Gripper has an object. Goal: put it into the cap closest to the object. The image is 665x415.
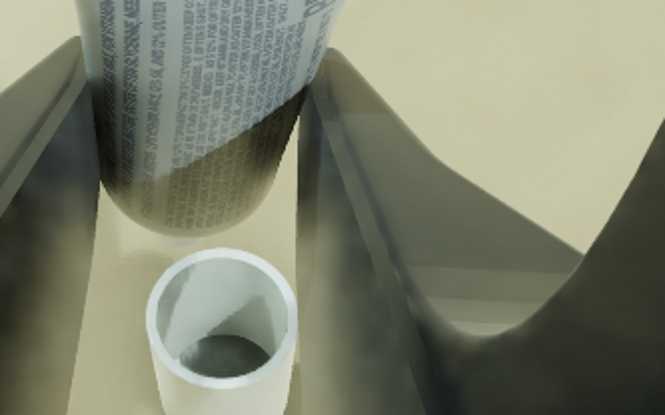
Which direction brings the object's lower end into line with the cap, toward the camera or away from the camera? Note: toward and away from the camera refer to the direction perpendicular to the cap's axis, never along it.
toward
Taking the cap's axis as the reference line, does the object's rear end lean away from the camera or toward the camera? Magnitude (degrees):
8° toward
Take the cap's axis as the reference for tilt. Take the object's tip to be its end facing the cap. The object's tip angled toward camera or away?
away
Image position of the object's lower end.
[178, 214]
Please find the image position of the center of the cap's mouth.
[222, 316]
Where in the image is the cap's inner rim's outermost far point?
[220, 257]
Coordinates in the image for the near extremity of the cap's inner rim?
[224, 378]
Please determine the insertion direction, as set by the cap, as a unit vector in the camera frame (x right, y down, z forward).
[0.03, 0.56, 0.83]
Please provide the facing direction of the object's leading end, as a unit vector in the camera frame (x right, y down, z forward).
[-0.05, 0.44, 0.90]
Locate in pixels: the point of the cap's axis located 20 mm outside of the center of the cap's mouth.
[221, 223]
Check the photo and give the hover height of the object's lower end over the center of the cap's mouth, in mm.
15
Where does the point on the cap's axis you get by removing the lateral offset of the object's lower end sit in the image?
[221, 249]
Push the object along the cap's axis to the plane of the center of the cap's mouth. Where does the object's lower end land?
[181, 282]
